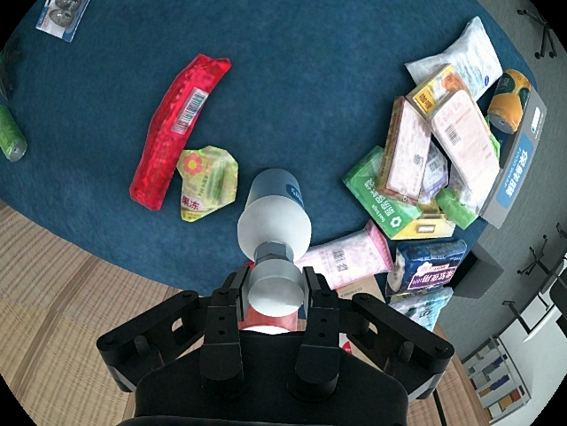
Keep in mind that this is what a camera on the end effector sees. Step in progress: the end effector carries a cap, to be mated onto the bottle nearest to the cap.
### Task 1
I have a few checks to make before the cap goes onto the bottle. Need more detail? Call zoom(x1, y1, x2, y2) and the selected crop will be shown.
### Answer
zoom(210, 220, 310, 320)
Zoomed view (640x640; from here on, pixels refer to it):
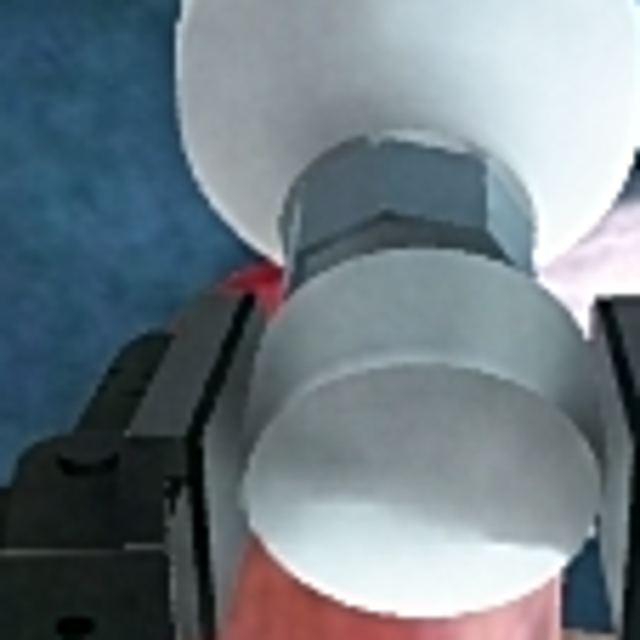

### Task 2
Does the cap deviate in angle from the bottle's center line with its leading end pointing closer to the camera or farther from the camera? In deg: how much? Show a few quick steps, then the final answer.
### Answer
If it were straight, the cap would be seen about 46° from end-on
It's seen about 39° from end-on
Its rear end leans 46 - 39 = 7° closer to the camera, so its leading end points farther from the camera
=> farther, 7°

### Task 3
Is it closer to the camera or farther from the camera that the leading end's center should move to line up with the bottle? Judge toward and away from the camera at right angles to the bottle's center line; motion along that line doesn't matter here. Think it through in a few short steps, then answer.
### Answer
Leading end at (424, 388), bottle at (407, 312)
Gap along the axis ≈ 16.4 mm
Pushed straight on, it lands at (424, 285)
Its miss has a component of 26.4 px closer to the camera
Scale that way ≈ 6.4 px/mm
Offset = 26.4 / 6.4 = 4.1 mm
=> farther
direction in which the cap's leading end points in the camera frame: [-0.02, -0.38, 0.93]
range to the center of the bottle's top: 16.8 cm
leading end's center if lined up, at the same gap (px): (405, 414)
